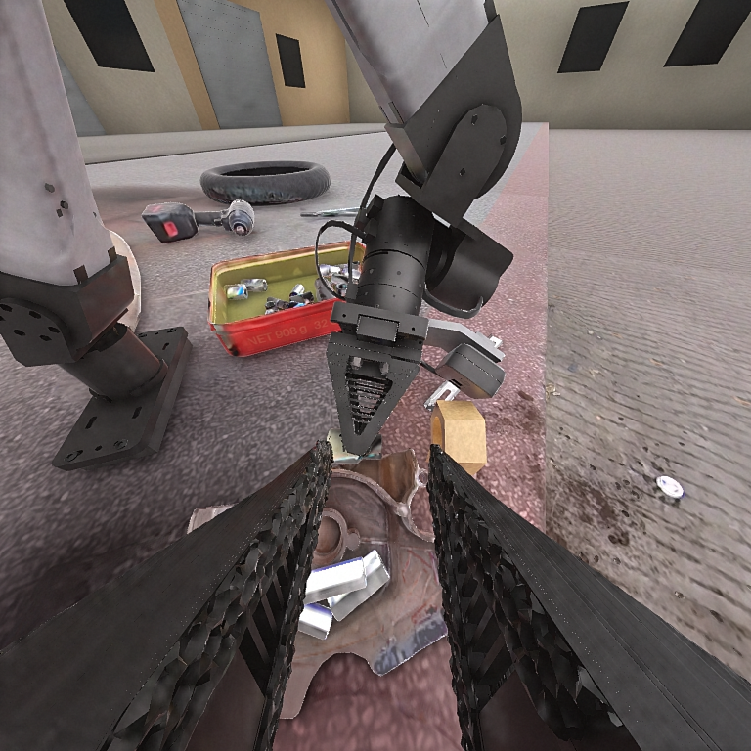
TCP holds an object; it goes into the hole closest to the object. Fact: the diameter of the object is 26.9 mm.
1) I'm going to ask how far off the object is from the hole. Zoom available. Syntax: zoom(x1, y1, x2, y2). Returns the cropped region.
zoom(320, 350, 480, 510)
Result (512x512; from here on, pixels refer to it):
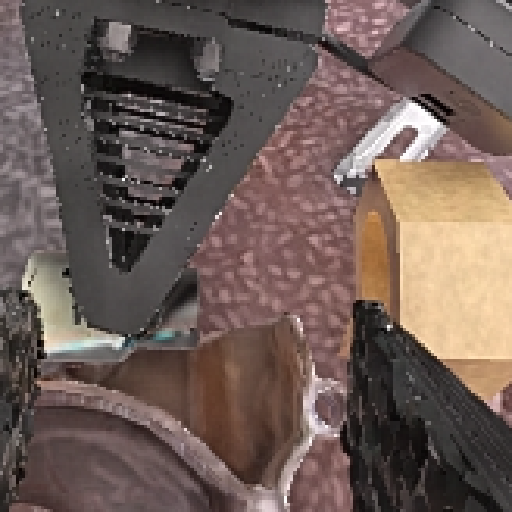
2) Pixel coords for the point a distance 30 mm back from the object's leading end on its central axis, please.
(81, 305)
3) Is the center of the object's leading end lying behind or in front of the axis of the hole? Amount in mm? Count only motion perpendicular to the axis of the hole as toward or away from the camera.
Unclear from this view: probably between 5.0 mm in front and 10.0 mm behind. I'd look again from closer, or from another side.
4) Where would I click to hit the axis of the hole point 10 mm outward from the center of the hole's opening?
(334, 274)
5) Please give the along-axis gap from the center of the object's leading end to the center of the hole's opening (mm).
43.5 mm
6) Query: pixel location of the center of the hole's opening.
(374, 275)
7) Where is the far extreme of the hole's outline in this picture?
(361, 276)
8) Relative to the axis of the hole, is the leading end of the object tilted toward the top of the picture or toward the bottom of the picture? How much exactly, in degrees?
up, 1°
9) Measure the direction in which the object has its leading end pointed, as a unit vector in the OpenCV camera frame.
[1.00, 0.01, -0.03]
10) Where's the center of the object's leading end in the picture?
(199, 307)
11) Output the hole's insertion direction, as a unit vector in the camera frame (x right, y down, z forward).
[1.00, 0.02, -0.03]
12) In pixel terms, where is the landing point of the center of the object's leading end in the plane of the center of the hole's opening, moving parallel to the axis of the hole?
(372, 313)
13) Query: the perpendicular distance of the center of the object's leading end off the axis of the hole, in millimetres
9.8 mm
